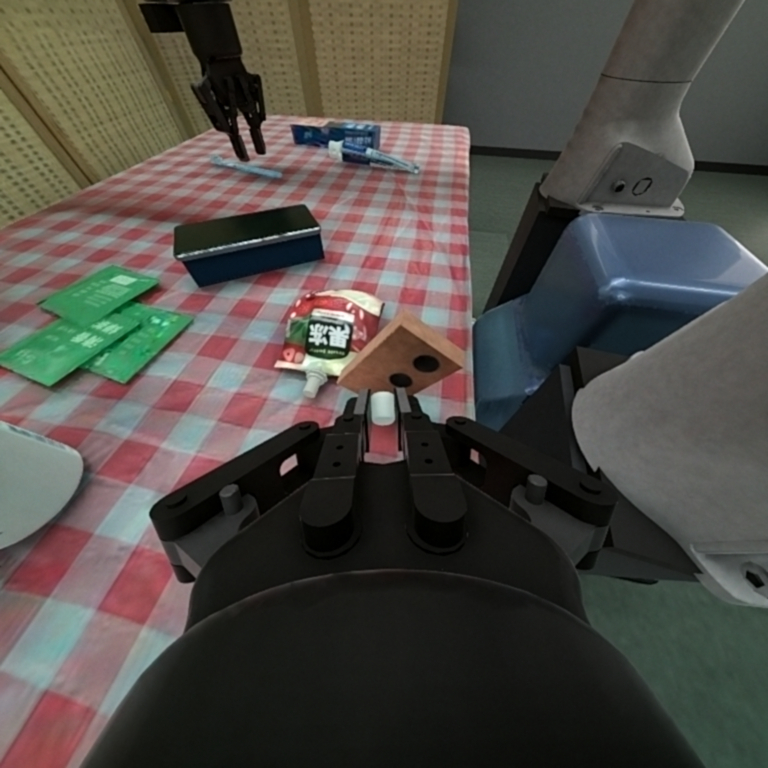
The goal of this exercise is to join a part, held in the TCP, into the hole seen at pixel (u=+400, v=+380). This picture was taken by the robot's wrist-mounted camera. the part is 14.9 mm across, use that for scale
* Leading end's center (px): (382, 397)
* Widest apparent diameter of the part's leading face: 24 px
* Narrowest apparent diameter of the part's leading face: 11 px
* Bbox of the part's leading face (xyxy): [370, 391, 394, 402]
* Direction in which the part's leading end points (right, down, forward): [-0.02, -0.86, 0.52]
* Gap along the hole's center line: 2.2 cm
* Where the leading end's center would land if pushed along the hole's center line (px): (389, 370)

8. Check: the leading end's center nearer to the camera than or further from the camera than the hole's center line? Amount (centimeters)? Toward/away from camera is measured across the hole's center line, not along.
0.9 cm nearer

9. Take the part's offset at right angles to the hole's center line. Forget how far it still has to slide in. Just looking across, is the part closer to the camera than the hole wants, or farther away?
closer

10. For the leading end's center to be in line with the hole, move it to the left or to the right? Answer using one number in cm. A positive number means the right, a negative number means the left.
0.9
